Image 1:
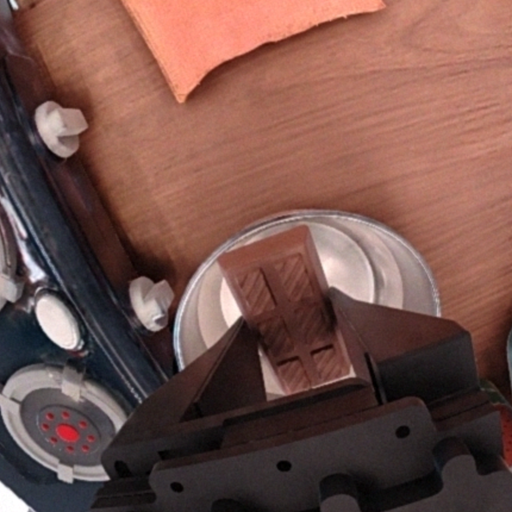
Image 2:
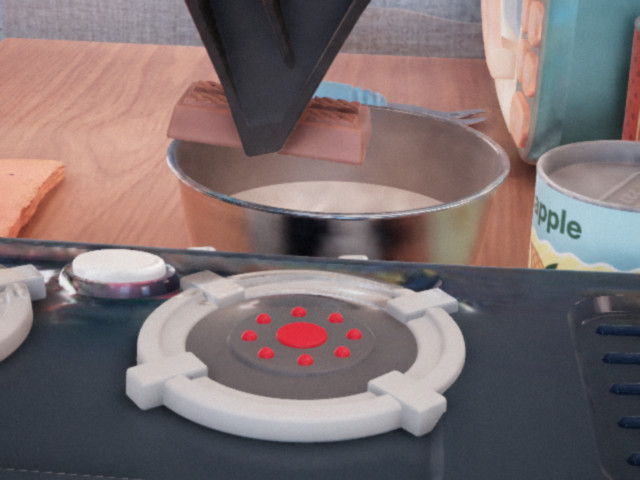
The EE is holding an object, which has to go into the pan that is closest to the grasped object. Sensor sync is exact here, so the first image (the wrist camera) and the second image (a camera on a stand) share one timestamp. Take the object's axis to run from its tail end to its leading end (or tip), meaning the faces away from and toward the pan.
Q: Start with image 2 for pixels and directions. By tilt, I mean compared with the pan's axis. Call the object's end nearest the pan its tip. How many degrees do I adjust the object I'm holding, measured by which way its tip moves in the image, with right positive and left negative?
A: 5°
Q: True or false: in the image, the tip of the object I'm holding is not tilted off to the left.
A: False
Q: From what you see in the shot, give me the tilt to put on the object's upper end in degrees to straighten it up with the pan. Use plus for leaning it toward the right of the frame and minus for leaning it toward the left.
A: -5°
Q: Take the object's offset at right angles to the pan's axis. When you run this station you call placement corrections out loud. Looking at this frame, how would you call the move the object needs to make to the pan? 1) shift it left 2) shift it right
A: 2
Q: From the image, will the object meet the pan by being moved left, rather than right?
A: No
